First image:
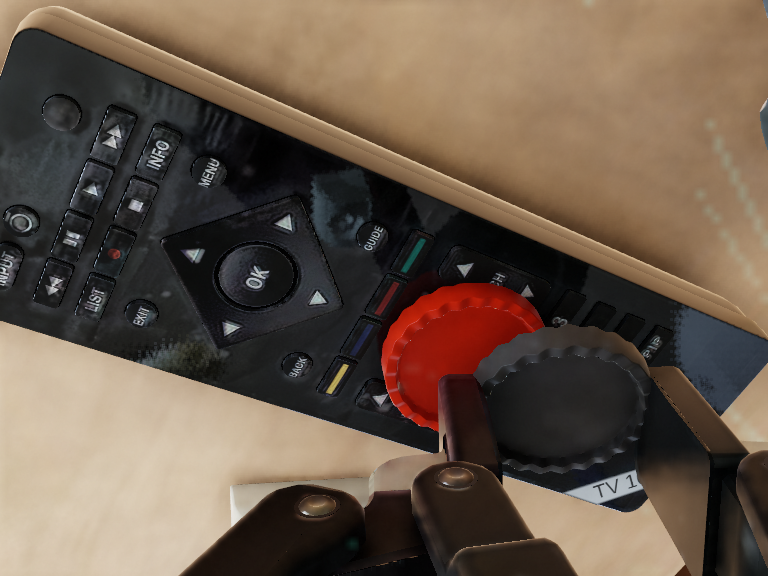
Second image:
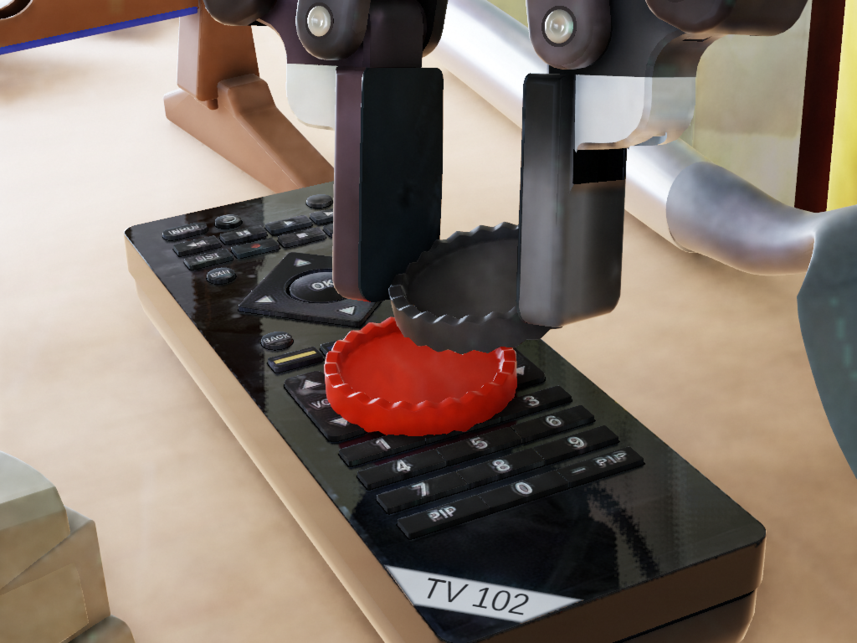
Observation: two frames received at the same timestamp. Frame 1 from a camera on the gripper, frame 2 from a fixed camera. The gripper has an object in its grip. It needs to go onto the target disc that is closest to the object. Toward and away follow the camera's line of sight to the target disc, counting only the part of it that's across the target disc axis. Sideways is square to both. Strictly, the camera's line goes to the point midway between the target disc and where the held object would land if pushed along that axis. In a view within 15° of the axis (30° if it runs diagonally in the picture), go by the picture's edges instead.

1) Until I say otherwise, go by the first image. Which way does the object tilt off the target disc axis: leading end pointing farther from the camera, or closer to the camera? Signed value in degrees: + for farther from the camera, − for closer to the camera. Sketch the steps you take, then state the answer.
If it were straight, the object would be seen about 44° from end-on
It's seen about 48° from end-on
Its rear end leans 48 - 44 = 4° farther from the camera, so its leading end points closer to the camera
So: -4

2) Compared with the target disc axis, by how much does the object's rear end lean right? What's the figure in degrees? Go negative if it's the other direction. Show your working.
Leading end at (556, 389)
10 mm back along its center line: (565, 431)
If it were straight, that would be at (573, 426)
The difference has a component of 9.2 px left
At about 5.85 px/mm, that's 9.2 / 5.85 = 1.6 mm
Its rear end leans asin(1.6 / 10) = 9° that way, so its leading end points right
So: -9

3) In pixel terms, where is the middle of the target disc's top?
(470, 369)

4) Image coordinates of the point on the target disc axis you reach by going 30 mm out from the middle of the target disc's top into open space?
(509, 481)

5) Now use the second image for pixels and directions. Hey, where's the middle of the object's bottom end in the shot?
(493, 302)

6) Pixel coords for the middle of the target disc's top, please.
(419, 357)

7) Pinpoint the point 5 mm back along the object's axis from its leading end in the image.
(488, 275)

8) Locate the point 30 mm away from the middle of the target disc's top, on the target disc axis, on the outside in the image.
(411, 196)

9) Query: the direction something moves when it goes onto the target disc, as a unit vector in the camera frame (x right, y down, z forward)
[0.04, 0.88, 0.47]

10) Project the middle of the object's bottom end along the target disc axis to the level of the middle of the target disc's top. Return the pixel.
(495, 367)

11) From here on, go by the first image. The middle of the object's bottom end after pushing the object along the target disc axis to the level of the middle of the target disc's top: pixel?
(537, 348)

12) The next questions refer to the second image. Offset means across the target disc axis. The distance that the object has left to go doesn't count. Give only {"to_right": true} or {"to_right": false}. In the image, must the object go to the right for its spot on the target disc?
{"to_right": false}

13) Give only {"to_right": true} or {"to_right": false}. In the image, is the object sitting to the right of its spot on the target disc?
{"to_right": true}
